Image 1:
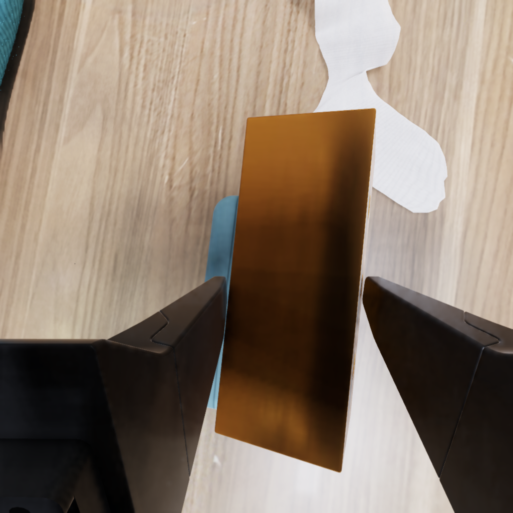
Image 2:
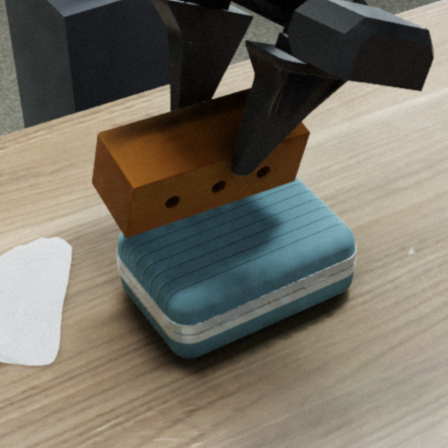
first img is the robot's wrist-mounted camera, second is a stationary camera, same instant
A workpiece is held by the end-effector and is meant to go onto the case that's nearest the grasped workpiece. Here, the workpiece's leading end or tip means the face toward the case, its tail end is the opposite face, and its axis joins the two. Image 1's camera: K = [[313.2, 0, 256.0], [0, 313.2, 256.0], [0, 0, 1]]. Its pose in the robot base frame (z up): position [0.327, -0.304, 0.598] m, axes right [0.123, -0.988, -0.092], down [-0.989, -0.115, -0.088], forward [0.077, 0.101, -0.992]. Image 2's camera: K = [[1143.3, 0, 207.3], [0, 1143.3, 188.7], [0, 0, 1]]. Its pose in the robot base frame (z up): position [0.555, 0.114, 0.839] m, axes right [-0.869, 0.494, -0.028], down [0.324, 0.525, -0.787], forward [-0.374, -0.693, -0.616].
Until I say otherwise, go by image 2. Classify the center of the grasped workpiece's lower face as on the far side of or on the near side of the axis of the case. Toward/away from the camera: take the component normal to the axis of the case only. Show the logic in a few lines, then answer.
Leading end at (195, 182), case at (235, 230)
Gap along the axis ≈ 28.6 mm
Pushed straight on, it lands at (196, 223)
Its miss has a component of 8.6 px to the far side
Scale that way ≈ 1.17 px/mm
Offset = 8.6 / 1.17 = 7.4 mm
So: far side
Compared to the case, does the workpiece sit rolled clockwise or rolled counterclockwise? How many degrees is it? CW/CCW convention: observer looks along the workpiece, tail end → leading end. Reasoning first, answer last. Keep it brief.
Across its leading end, its midline runs from (108, 210) to (276, 155)
Matched to the case, that would run from (107, 210) to (276, 156)
So it's rolled about 0°
So: 0 degrees
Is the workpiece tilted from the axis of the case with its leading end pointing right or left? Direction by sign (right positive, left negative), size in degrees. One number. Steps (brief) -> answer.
Leading end at (195, 182)
30 mm back along its center line: (203, 144)
If it were straight, that would be at (193, 136)
The difference has a component of 10.3 px right
At about 1.93 px/mm, that's 10.3 / 1.93 = 5.3 mm
Its tail end leans asin(5.3 / 30) = 10° that way, so its leading end points left
So: -10
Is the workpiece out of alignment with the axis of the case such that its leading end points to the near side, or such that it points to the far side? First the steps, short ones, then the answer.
Leading end at (195, 182)
30 mm back along its center line: (203, 144)
If it were straight, that would be at (193, 136)
The difference has a component of 6.5 px to the near side
At about 1.13 px/mm, that's 6.5 / 1.13 = 5.8 mm
Its tail end leans asin(5.8 / 30) = 11° that way, so its leading end points to the far side
So: far side
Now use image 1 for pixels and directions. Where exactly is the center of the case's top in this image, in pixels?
(272, 305)
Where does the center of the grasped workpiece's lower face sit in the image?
(312, 278)
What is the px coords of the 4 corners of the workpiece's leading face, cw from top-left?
(279, 157), (375, 155), (350, 415), (256, 391)
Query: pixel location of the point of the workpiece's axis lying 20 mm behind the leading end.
(303, 279)
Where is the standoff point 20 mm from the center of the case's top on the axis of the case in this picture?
(270, 307)
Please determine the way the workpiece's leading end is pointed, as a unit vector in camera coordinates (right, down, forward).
[0.35, 0.05, 0.94]
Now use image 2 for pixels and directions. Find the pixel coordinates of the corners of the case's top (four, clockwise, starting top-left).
(120, 228), (284, 167), (353, 232), (180, 303)
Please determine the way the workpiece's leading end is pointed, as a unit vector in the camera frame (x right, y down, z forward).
[-0.15, 0.65, 0.75]
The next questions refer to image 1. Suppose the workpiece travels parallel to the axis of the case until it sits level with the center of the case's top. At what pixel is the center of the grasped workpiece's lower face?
(308, 279)
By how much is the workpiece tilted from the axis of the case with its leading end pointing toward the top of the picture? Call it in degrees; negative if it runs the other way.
2
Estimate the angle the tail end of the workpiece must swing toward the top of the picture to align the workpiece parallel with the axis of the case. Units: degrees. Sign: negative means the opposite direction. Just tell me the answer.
2
